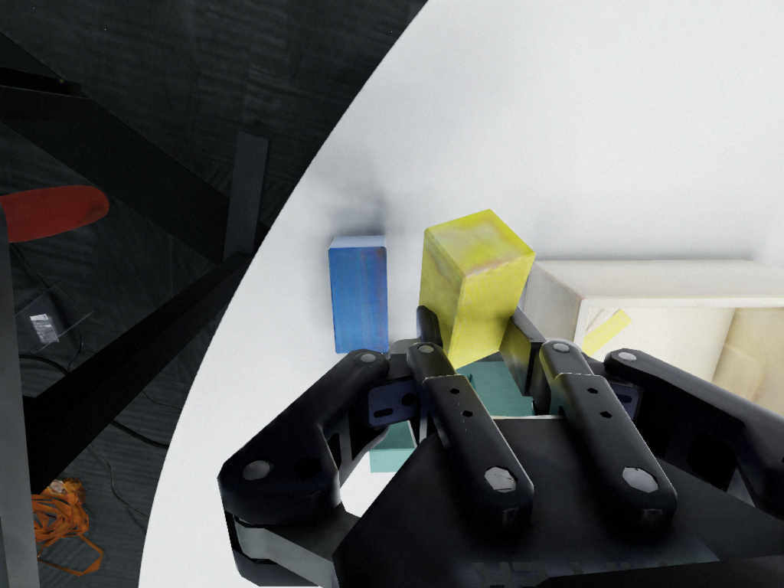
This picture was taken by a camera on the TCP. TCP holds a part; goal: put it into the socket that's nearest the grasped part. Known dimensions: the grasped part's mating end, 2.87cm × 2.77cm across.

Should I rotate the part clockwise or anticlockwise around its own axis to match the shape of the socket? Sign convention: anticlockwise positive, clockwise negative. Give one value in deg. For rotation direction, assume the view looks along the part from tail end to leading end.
-23
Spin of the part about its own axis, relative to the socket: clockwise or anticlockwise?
anticlockwise
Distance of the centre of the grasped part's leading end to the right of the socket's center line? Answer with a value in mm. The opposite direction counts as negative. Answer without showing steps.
+2
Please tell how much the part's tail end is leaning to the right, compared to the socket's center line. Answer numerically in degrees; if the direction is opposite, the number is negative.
+3
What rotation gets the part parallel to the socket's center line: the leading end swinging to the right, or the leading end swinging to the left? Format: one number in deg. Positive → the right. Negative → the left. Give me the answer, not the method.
+3
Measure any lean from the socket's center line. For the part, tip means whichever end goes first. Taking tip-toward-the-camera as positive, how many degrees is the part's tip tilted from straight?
-15 degrees
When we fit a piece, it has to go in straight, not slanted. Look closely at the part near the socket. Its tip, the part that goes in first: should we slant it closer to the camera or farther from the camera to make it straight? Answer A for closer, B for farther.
A
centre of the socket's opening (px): (447, 395)
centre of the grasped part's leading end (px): (457, 338)
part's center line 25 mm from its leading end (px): (464, 303)
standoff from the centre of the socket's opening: 38 mm
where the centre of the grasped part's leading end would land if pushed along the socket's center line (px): (451, 395)
